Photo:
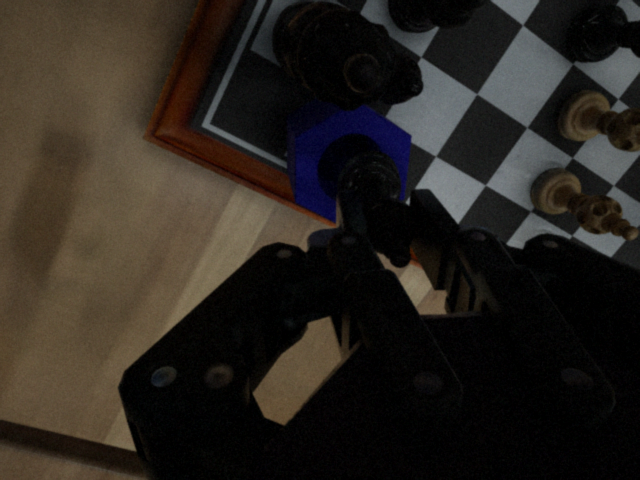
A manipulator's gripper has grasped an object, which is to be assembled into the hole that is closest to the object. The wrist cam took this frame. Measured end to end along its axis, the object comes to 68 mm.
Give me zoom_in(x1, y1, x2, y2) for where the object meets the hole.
zoom_in(250, 60, 470, 280)
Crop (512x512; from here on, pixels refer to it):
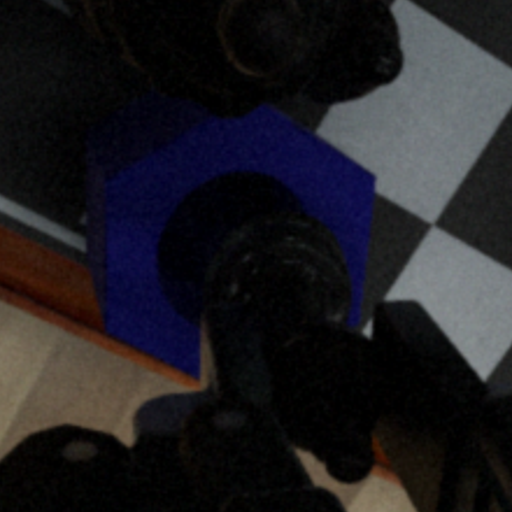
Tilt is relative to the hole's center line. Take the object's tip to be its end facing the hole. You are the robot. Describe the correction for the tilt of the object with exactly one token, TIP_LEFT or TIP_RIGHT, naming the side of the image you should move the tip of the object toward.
TIP_LEFT
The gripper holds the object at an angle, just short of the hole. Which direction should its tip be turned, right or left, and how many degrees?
Left, 5.5 degrees
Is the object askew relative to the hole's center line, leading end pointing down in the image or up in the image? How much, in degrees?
2.0° up
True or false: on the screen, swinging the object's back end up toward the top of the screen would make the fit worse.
False
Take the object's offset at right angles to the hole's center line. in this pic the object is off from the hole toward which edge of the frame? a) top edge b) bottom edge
b
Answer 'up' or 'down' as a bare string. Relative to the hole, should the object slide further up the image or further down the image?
up
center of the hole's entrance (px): (239, 256)
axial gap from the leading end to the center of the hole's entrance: 3.1 mm
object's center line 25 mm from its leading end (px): (299, 337)
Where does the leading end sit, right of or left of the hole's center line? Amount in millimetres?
7.3 mm right
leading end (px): (278, 285)
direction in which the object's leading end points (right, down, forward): [-0.05, -0.48, 0.88]
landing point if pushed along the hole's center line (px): (274, 280)
